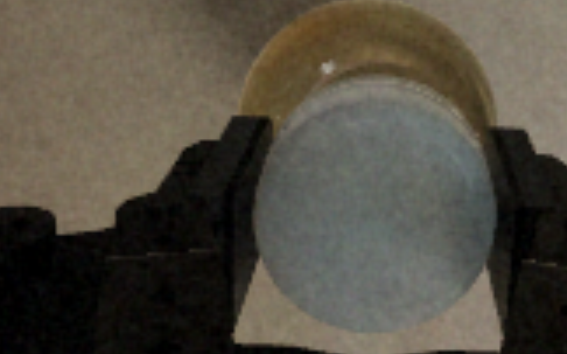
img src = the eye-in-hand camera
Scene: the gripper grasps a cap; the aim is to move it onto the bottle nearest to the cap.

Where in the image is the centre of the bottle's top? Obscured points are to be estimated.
(382, 156)
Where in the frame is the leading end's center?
(376, 184)
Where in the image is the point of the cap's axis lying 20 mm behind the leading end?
(375, 222)
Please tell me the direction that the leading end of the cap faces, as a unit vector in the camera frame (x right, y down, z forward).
[-0.05, -0.16, 0.99]
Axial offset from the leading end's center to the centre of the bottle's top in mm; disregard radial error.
Hard to tell when looking along the axis: probably 0 to 14 mm. A look from the side would help.
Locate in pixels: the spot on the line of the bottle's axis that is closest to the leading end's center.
(384, 160)
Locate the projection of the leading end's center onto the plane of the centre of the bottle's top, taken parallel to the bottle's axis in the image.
(374, 179)
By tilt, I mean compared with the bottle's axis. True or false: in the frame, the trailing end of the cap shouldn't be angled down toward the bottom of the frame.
True
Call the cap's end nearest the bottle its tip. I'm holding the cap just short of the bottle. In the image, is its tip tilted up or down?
Up
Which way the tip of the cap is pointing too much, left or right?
It points too much to the right.
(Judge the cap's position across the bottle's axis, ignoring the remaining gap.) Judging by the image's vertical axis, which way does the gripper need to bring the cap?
Up
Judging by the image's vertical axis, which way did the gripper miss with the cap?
Down
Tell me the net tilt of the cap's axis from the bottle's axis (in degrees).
8.2 deg
